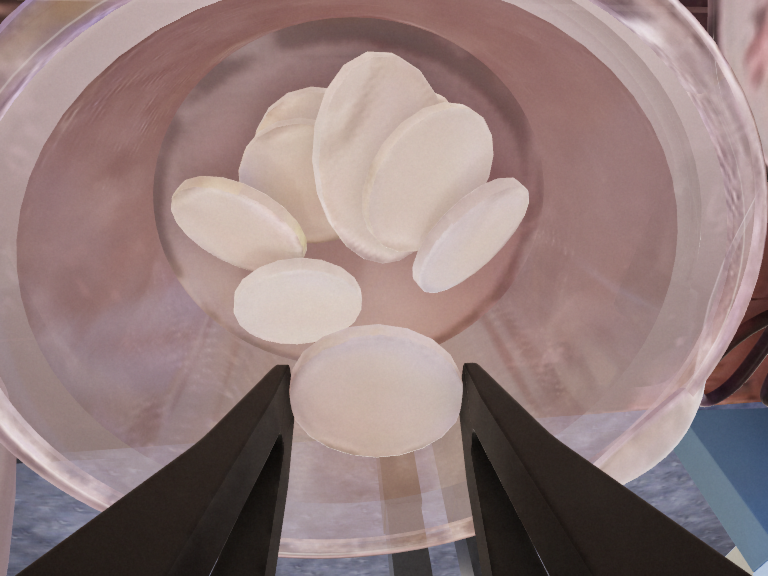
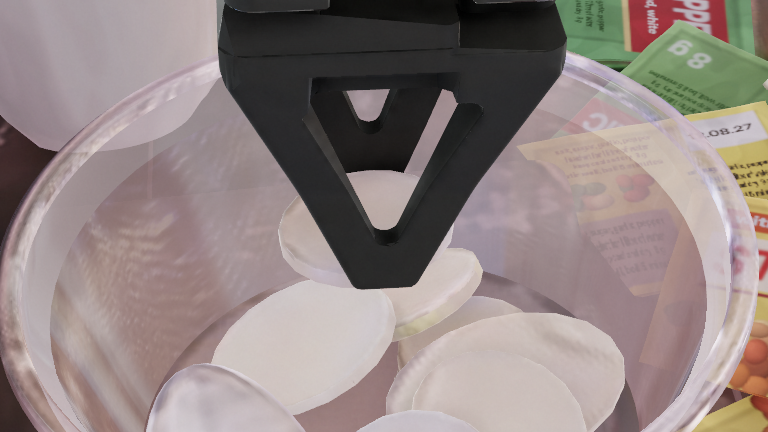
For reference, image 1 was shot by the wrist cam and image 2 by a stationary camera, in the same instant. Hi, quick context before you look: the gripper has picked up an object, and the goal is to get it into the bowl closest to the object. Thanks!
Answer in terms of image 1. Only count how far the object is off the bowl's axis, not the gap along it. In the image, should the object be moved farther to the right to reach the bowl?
No

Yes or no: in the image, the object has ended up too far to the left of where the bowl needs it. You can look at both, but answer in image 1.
No

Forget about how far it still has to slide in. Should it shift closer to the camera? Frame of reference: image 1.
Yes

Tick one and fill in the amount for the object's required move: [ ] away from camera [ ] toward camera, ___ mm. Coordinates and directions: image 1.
Toward camera, 2 mm

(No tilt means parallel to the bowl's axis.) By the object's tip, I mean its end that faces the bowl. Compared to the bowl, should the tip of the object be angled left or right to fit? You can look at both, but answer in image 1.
Left.

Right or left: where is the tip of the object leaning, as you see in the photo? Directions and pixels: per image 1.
right

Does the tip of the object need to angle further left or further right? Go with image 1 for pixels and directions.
Further left
